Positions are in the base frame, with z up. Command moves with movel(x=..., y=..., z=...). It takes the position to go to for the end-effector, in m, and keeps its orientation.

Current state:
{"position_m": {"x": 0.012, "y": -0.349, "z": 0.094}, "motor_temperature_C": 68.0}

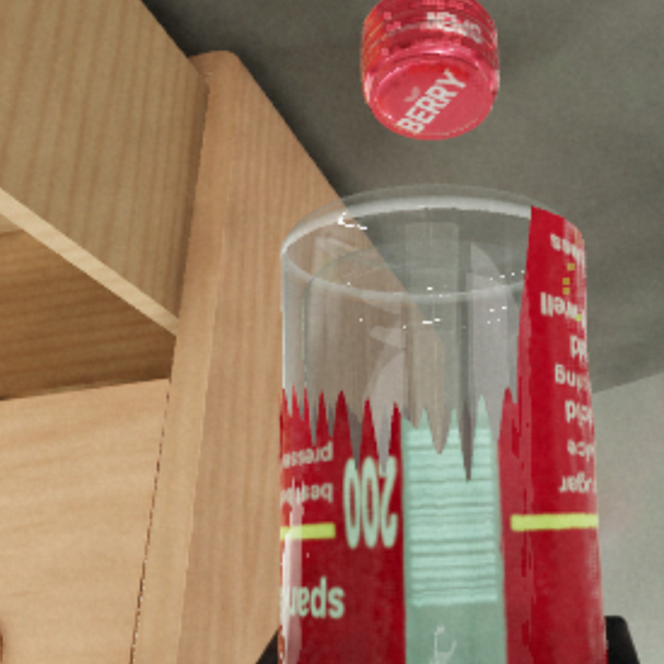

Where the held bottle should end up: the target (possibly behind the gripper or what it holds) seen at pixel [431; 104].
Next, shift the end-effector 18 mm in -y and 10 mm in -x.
movel(x=0.002, y=-0.367, z=0.094)
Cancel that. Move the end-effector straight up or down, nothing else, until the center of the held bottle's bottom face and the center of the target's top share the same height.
movel(x=0.012, y=-0.349, z=0.062)
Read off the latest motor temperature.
68.0 C
